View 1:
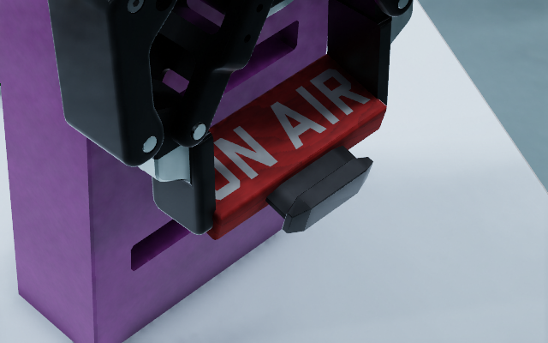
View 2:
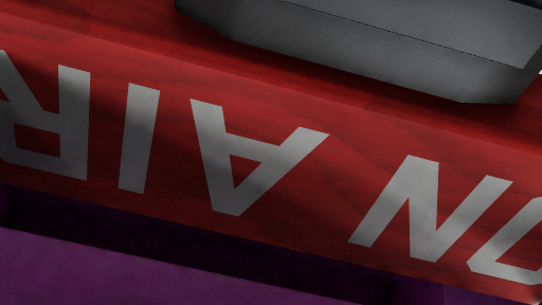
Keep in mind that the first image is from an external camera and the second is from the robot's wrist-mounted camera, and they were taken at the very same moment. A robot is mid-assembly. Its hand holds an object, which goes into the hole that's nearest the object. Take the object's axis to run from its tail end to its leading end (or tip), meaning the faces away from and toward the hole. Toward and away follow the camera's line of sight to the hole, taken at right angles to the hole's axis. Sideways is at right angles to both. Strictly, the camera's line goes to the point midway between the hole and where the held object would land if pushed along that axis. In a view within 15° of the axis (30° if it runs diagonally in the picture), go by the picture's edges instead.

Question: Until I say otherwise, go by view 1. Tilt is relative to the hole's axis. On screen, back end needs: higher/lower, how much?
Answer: Higher, 7°
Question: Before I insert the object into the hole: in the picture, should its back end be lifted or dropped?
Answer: Lifted
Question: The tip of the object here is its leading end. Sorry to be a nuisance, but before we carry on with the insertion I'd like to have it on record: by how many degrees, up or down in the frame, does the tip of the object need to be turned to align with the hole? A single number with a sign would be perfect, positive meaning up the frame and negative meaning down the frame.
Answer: -7°
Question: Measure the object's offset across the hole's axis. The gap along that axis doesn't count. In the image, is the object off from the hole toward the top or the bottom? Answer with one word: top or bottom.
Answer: bottom
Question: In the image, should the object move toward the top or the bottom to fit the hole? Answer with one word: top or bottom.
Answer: top
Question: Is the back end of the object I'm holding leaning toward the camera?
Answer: No.
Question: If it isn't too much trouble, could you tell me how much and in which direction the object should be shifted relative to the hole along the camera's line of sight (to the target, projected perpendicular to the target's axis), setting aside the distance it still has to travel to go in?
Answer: 4.6 mm away from the camera
